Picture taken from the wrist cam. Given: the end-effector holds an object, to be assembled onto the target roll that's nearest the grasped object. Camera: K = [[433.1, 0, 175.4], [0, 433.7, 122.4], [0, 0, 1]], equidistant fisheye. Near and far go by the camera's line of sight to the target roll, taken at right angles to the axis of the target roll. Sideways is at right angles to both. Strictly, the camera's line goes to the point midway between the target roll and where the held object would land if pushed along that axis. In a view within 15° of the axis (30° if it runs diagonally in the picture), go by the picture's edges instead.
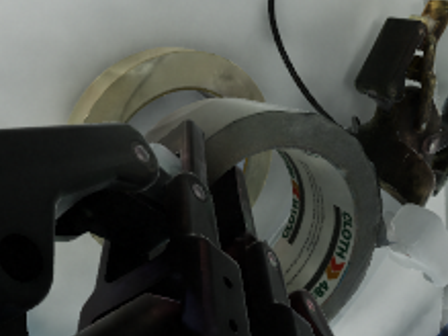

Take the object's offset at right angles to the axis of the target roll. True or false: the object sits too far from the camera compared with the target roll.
True

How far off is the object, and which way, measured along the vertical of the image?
7 mm toward the bottom

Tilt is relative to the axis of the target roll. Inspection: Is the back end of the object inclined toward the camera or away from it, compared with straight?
The back end is inclined 10.8° toward the camera.

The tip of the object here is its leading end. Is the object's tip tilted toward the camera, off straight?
No.

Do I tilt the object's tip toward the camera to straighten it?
Yes.
